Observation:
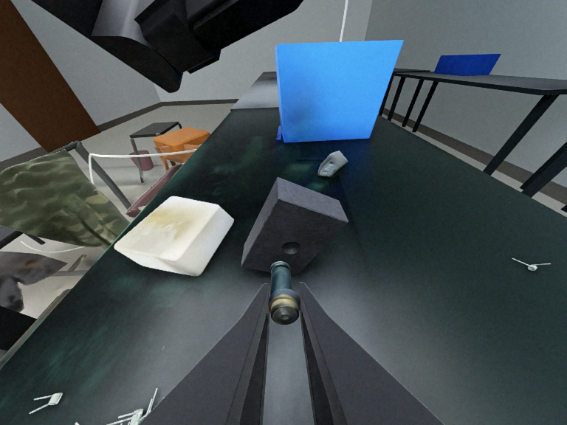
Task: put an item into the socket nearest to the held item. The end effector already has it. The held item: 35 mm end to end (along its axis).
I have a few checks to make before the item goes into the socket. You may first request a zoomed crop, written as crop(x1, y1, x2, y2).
crop(210, 190, 350, 330)
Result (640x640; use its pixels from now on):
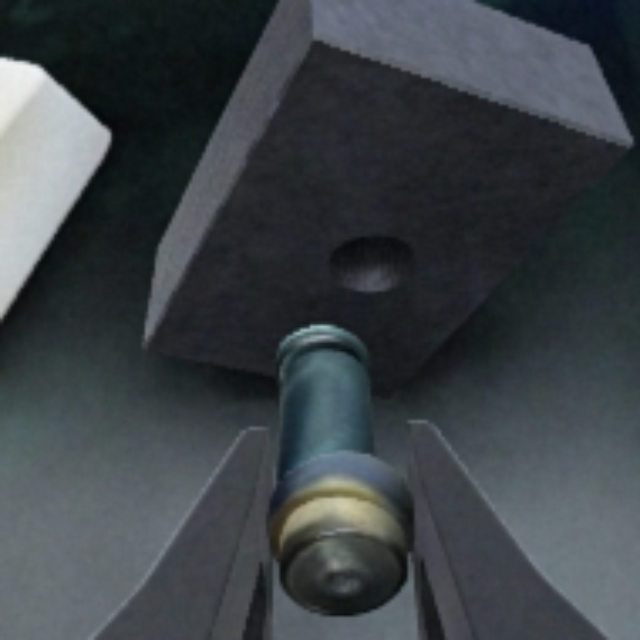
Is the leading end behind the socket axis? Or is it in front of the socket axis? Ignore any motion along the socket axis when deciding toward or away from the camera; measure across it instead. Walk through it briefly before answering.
Leading end at [322, 361], socket at [372, 264]
Gap along the axis ≈ 22.2 mm
Pushed straight in, it lands at [318, 244]
Its miss has a component of 23.5 px toward the viewer
Scale that way ≈ 3.55 px/mm
Offset = 23.5 / 3.55 = 6.6 mm
Answer: In front
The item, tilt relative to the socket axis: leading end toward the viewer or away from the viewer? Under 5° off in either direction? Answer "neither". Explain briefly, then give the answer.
If it were straight, the item would be seen about 59° from end-on
It's seen about 43° from end-on
Its back end leans 59 - 43 = 16° toward the viewer, so its leading end points away from the viewer
Answer: Away
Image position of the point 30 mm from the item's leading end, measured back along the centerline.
[326, 543]
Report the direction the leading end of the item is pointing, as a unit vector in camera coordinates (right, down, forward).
[-0.04, -0.42, 0.91]
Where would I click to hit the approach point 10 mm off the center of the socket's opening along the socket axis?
[377, 313]
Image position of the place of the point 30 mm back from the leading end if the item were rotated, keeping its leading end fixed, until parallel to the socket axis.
[329, 580]
